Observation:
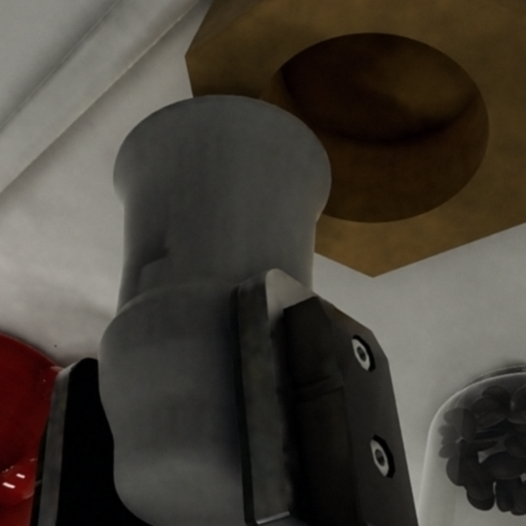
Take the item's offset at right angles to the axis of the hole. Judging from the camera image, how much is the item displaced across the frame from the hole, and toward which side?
26.2 mm toward the left
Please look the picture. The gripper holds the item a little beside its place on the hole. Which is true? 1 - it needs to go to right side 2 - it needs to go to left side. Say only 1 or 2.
1
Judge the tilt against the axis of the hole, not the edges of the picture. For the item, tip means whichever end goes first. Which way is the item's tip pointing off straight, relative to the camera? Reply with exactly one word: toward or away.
toward
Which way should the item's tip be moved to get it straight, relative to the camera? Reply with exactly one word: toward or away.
away
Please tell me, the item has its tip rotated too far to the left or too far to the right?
Too far to the left.
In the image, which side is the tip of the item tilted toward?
Left
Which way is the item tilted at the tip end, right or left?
Left
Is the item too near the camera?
No
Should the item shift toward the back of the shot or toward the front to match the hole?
Toward the front
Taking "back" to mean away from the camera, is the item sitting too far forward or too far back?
too far back
